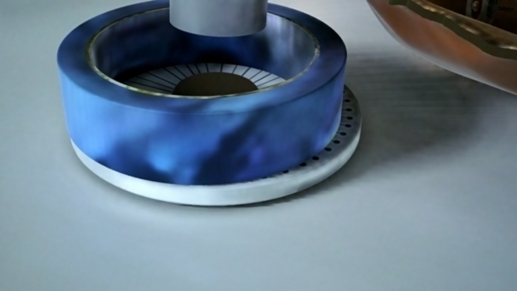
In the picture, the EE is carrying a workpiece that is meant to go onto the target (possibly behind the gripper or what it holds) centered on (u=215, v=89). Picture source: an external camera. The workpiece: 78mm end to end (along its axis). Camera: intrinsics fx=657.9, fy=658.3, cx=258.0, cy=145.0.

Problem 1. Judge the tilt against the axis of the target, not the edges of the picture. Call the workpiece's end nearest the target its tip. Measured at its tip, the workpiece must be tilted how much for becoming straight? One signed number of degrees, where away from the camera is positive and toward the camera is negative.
+5°
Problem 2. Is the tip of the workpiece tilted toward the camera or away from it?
toward
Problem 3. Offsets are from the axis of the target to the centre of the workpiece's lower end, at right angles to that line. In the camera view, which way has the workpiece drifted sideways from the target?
To the right
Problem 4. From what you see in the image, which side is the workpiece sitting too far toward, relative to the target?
The right
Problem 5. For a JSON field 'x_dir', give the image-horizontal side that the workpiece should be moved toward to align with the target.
left
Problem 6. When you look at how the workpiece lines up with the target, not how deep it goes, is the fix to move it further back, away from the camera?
No
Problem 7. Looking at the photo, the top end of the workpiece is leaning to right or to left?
right
